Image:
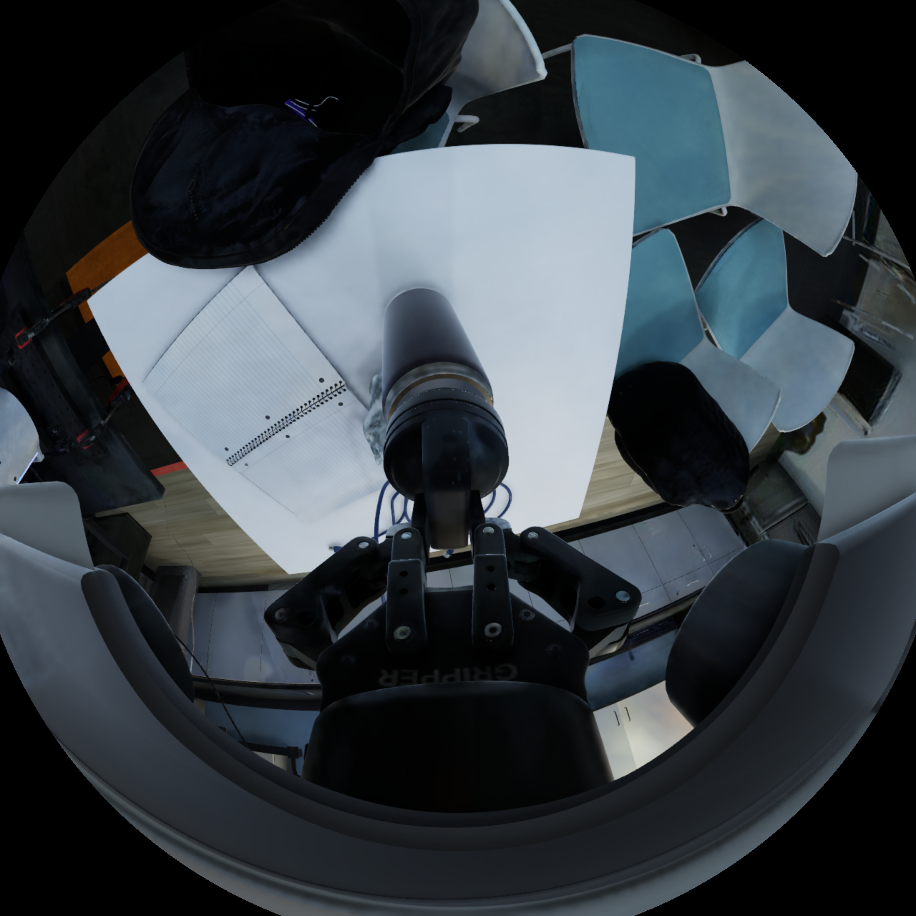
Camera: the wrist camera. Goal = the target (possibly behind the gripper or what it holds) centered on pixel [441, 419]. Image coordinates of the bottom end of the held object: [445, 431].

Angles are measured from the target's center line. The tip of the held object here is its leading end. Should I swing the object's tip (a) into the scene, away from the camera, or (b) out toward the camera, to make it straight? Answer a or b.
b

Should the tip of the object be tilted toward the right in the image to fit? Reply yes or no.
no

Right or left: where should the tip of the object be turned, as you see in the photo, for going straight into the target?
left

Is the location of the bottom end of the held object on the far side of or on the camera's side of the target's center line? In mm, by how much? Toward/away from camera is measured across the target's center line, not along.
5 mm to the camera's side

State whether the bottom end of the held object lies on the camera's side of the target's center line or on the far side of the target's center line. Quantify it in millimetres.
5 mm to the camera's side

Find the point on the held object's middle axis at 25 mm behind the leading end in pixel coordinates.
[445, 456]

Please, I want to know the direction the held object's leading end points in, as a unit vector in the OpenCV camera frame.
[-0.05, -0.70, 0.72]

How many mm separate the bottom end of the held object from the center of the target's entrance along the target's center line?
19 mm

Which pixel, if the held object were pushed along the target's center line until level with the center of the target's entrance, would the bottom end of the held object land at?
[441, 414]

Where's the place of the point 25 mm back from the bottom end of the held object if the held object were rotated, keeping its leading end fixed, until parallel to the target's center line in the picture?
[451, 456]
